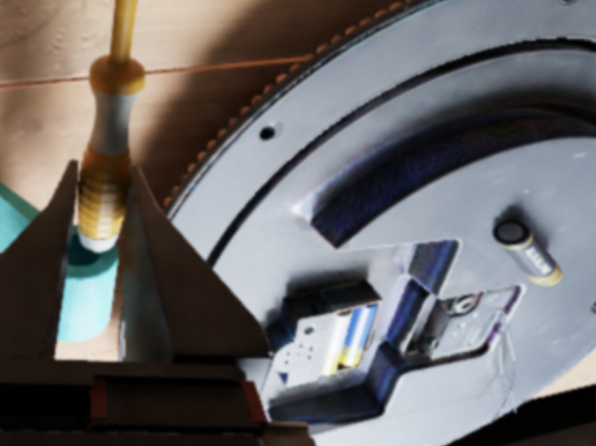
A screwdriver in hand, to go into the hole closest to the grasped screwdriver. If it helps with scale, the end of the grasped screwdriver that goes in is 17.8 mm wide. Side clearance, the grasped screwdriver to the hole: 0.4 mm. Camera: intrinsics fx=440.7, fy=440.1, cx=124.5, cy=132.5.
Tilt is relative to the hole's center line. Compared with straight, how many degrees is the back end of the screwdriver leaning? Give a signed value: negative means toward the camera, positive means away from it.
-10.2°

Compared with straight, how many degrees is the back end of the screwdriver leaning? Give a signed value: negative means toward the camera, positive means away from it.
-10.2°

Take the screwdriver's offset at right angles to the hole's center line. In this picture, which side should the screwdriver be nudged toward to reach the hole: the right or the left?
It should be nudged toward the left.
